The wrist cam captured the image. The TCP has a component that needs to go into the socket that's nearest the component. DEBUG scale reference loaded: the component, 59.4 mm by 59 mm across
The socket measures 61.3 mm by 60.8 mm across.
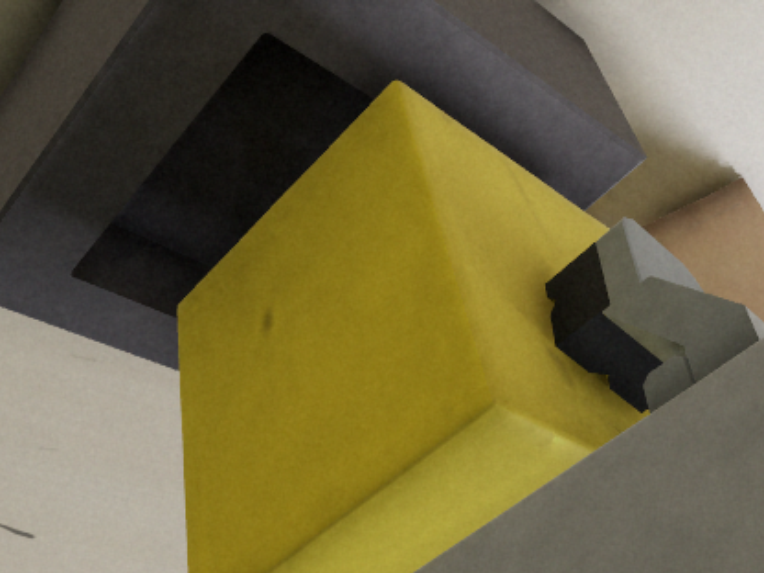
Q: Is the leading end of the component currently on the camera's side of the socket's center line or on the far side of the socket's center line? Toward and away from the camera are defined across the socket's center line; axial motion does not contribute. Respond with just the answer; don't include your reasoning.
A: far side
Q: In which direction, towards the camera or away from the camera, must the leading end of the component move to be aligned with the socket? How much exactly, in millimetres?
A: 5.3 mm towards
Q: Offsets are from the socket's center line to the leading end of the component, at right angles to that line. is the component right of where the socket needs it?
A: yes
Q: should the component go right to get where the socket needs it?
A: no
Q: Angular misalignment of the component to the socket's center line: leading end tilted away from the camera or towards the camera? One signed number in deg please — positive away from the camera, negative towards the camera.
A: 1
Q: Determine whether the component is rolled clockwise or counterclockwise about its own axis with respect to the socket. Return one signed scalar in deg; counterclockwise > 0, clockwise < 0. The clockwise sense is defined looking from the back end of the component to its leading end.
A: -1
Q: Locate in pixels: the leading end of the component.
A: (403, 271)
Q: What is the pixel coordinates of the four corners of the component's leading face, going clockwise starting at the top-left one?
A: (395, 74), (626, 238), (409, 410), (174, 304)
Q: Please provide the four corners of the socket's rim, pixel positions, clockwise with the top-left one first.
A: (264, 30), (530, 196), (327, 377), (68, 275)
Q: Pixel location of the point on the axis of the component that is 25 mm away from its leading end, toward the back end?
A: (429, 375)
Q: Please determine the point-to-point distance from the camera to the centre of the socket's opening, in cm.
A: 18.7 cm
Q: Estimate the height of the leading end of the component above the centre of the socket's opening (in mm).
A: 9.5
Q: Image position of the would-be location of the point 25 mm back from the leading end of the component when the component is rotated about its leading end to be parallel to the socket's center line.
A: (431, 377)
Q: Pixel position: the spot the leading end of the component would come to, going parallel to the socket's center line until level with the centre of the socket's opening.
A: (393, 235)
